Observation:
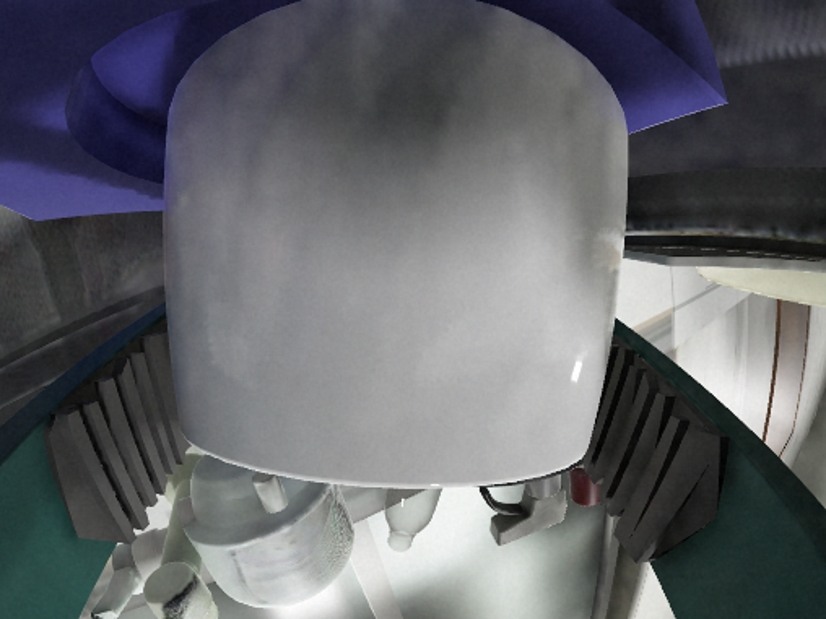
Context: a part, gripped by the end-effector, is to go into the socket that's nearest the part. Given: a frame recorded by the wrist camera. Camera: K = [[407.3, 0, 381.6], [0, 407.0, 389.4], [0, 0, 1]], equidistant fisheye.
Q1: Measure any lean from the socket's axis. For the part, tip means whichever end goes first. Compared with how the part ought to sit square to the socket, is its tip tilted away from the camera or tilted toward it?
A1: Away from the camera
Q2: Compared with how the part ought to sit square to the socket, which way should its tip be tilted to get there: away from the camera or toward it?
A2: Toward it
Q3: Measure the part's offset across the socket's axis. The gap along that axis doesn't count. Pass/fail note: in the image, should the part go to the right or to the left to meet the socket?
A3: To the left
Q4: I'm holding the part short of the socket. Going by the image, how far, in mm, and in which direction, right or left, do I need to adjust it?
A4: 23.8 mm, left
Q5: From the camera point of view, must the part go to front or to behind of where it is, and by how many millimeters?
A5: To behind, 7.6 mm
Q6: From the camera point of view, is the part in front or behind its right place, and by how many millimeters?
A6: In front, 7.6 mm
